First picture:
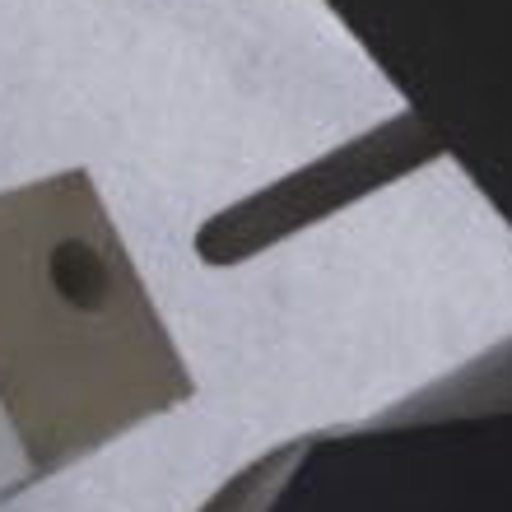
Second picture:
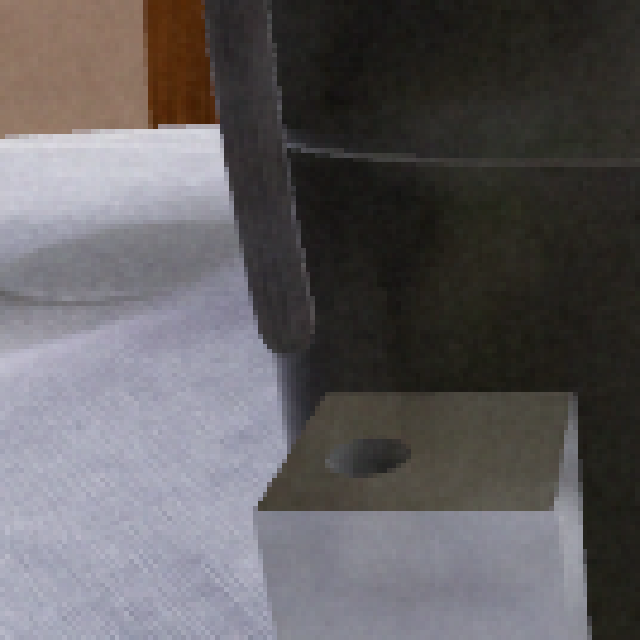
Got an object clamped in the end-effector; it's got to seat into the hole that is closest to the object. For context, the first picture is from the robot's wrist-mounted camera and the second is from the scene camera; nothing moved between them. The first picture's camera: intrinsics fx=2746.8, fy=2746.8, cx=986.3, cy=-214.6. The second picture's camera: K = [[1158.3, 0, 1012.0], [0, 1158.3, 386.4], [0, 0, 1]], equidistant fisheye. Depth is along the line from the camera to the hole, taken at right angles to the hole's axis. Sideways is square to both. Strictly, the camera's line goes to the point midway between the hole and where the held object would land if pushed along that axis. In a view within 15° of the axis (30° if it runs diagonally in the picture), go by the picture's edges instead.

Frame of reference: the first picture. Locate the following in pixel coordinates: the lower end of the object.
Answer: (206, 249)

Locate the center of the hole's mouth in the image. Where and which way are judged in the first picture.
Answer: (81, 275)

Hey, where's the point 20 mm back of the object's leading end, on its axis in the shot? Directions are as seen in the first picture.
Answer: (410, 140)

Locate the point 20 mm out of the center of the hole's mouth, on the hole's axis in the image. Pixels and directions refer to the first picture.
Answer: (266, 165)

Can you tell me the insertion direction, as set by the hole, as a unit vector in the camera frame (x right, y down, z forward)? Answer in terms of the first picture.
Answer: [-0.82, 0.48, 0.30]

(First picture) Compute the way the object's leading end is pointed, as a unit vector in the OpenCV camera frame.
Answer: [-0.87, 0.47, 0.18]

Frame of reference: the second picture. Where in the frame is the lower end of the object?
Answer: (291, 348)

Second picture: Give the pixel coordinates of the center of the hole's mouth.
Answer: (368, 456)

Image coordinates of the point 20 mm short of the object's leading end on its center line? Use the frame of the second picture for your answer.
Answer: (243, 71)

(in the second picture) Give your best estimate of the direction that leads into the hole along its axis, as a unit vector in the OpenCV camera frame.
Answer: [-0.11, 0.93, 0.35]

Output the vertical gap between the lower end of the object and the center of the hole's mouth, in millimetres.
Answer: 7.3 mm

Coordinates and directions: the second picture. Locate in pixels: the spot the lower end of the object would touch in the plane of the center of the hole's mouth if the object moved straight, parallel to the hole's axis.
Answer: (302, 440)

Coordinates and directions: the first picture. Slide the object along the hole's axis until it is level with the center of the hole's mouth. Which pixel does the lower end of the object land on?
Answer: (141, 287)

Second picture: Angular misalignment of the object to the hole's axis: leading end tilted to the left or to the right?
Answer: right

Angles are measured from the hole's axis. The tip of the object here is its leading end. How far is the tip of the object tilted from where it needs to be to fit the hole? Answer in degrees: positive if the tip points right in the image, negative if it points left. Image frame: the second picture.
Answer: +7°

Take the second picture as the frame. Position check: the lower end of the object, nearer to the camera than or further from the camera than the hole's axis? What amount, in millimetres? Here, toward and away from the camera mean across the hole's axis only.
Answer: further, 4.4 mm

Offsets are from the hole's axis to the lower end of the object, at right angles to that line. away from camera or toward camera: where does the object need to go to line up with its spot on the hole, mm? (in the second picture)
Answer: toward camera, 4.4 mm

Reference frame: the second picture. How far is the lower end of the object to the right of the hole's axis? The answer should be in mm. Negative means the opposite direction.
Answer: -4.9

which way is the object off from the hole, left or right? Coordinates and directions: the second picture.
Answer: left

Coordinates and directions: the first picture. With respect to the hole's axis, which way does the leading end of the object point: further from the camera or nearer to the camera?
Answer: nearer

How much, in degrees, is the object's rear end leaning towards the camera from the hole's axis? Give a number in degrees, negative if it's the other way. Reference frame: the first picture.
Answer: -7

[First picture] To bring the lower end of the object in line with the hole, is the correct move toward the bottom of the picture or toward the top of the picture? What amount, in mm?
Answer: up, 3.3 mm

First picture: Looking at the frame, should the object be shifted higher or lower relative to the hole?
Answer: Higher
